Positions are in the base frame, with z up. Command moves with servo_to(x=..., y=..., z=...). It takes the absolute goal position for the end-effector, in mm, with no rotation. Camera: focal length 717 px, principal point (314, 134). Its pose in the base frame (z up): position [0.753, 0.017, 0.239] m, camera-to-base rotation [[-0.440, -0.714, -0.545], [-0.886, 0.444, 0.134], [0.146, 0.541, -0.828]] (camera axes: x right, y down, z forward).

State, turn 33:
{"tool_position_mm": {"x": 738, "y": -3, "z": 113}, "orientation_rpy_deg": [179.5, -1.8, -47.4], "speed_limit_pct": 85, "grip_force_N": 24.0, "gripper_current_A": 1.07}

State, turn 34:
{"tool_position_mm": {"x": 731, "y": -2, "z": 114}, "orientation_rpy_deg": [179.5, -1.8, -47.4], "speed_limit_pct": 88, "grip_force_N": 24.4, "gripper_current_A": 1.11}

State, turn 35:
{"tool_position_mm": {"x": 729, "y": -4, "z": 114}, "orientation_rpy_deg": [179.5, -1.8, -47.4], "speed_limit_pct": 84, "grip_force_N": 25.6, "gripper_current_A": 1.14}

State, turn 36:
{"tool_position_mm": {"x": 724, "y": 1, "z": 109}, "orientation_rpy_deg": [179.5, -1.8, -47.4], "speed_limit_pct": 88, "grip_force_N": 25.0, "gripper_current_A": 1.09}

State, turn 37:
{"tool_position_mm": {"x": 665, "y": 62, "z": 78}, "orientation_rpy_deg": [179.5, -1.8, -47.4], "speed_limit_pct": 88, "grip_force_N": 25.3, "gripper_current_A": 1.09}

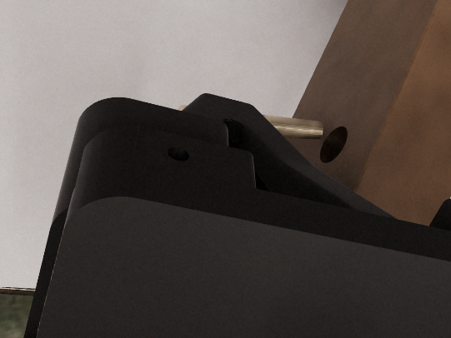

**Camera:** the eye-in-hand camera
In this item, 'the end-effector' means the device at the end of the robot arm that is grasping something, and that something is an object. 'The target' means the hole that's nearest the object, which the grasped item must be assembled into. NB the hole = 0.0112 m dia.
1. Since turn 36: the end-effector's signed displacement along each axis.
{"x": -59, "y": 61, "z": -31}

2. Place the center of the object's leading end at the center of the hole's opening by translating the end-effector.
servo_to(x=664, y=60, z=86)
